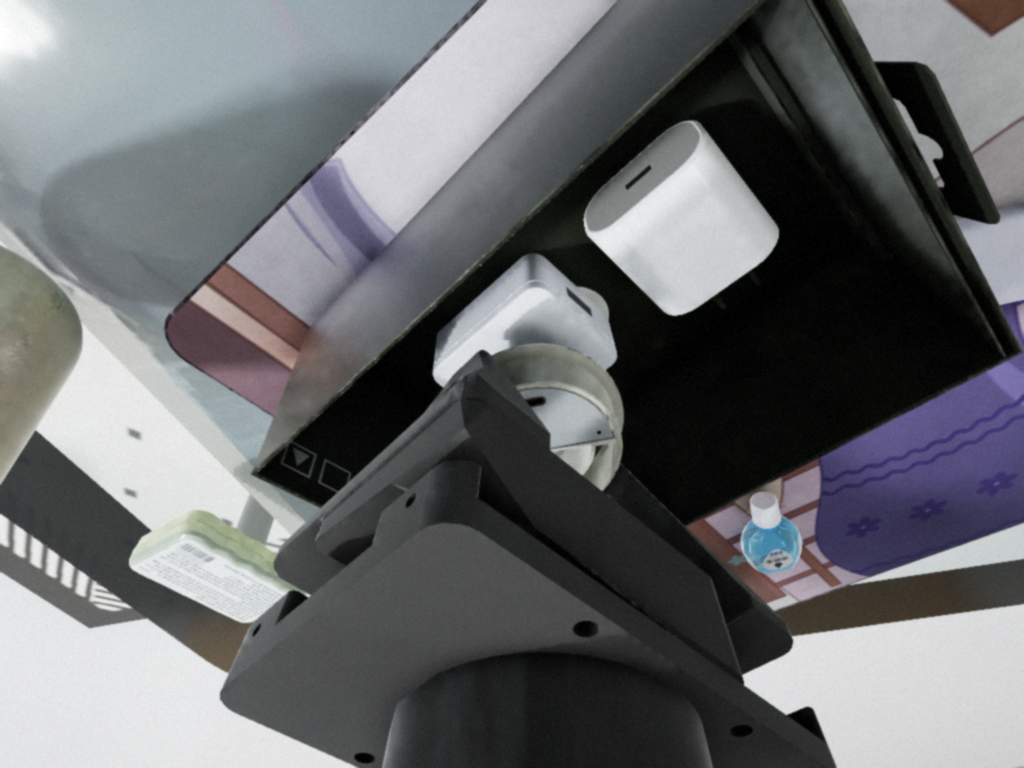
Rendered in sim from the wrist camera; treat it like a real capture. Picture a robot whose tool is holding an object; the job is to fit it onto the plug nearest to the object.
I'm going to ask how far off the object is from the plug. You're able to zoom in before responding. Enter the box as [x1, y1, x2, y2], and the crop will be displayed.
[410, 220, 760, 570]
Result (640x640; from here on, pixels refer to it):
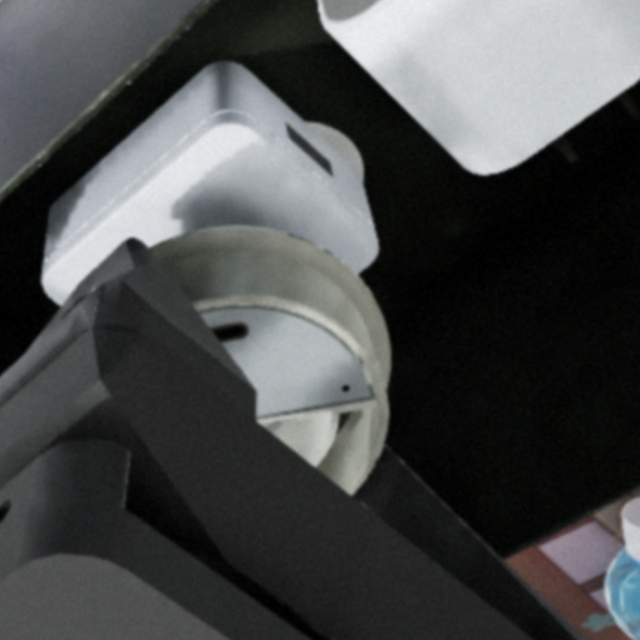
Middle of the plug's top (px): [208, 269]
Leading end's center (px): [230, 367]
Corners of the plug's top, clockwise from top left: [26, 286], [231, 109], [394, 251], [190, 396]
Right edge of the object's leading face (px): [389, 353]
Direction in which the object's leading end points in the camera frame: [-0.03, -0.48, 0.88]
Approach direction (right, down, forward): [-0.03, -0.66, 0.75]
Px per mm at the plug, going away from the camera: 4.0
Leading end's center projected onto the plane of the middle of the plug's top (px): [224, 291]

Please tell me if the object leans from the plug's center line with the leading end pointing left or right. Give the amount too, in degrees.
Left, 1 degree

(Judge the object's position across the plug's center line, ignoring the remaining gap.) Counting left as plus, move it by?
2.7 mm

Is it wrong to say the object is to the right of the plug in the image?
No

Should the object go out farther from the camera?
No

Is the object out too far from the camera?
Yes

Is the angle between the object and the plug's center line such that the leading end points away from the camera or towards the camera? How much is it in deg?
Away, 12 degrees
